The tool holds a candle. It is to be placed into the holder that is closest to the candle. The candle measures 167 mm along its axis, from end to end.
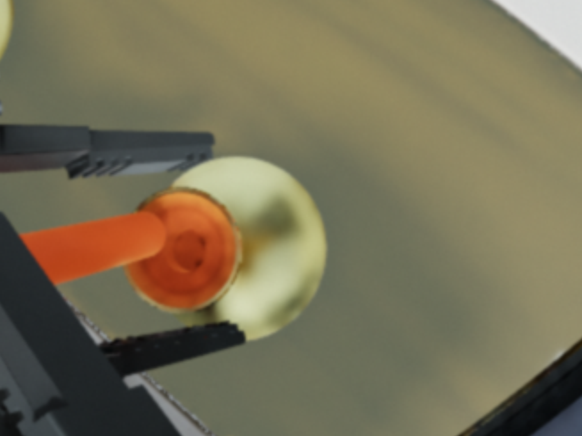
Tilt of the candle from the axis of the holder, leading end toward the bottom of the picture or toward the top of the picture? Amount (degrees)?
up, 7 degrees

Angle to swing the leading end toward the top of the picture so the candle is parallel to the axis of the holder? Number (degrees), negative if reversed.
-7

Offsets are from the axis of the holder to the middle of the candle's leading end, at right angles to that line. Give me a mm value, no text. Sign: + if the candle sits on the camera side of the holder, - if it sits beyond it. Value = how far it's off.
-3.4

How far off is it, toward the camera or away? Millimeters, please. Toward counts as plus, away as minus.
-3.4 mm

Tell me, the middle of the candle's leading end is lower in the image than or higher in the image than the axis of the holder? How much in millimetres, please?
higher, 4.3 mm

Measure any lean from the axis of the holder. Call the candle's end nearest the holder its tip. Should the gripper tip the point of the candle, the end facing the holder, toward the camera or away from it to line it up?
Away from it

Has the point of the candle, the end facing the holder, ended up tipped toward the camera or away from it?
Toward the camera

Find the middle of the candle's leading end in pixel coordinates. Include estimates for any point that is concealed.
(146, 233)

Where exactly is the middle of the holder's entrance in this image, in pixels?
(179, 250)

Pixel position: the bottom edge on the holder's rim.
(178, 305)

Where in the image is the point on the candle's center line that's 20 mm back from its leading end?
(110, 242)

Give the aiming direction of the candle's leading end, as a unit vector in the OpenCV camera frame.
[0.45, -0.02, 0.89]

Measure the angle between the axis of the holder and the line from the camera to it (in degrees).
17 degrees

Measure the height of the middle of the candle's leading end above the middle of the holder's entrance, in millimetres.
18.2 mm

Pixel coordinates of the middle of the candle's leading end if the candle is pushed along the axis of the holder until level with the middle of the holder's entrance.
(167, 234)

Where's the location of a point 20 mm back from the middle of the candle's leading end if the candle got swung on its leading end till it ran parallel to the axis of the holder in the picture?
(118, 232)
